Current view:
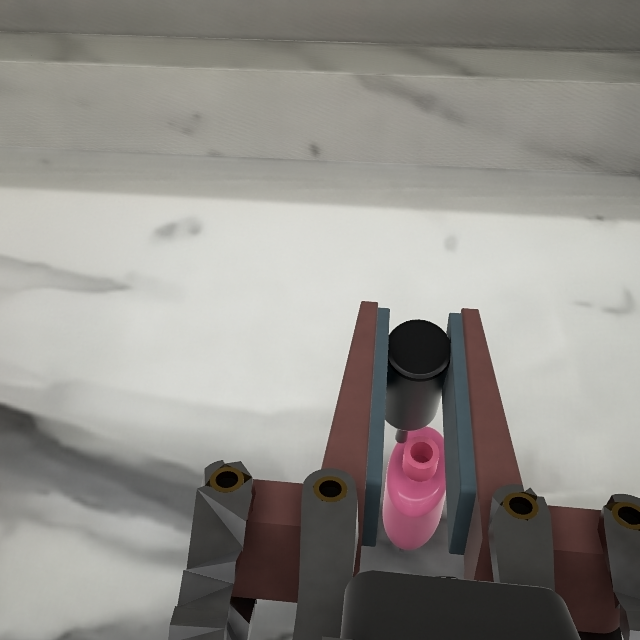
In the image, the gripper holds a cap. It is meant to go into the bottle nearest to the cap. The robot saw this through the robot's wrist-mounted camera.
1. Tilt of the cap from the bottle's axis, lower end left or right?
left
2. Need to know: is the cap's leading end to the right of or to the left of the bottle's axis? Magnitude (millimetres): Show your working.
Lower end at x=401, y=437, bottle at x=421, y=452
Gap along the axis ≈ 1.0 mm
Pushed straight in, it lands at x=401, y=438
Its miss has a component of 22.1 px left
Scale that way ≈ 3.17 px/mm
Offset = 22.1 / 3.17 = 7.0 mm
=> left, 7.0 mm
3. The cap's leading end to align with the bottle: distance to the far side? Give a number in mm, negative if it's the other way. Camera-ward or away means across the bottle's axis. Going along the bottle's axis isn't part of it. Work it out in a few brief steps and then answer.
Lower end at x=401, y=437, bottle at x=421, y=452
Gap along the axis ≈ 1.0 mm
Pushed straight in, it lands at x=401, y=438
Its miss has a component of 10.2 px to the far side
Scale that way ≈ 2.89 px/mm
Offset = 10.2 / 2.89 = 3.5 mm
=> -3.5
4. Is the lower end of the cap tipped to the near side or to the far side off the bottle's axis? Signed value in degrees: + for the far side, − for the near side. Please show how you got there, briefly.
Lower end at x=401, y=437
50 mm back along its center line: x=412, y=381
If it were straight, that would be at x=409, y=358
The difference has a component of 21.3 px to the near side
At about 3.31 px/mm, that's 21.3 / 3.31 = 6.4 mm
Its top leans asin(6.4 / 50) = 7° that way, so its lower end points to the far side
=> 7
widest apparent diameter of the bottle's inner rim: 23 px
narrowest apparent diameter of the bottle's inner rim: 21 px
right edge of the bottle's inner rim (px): x=433, y=454
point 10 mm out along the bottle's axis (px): x=423, y=439
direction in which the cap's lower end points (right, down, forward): [0.04, 0.43, 0.90]
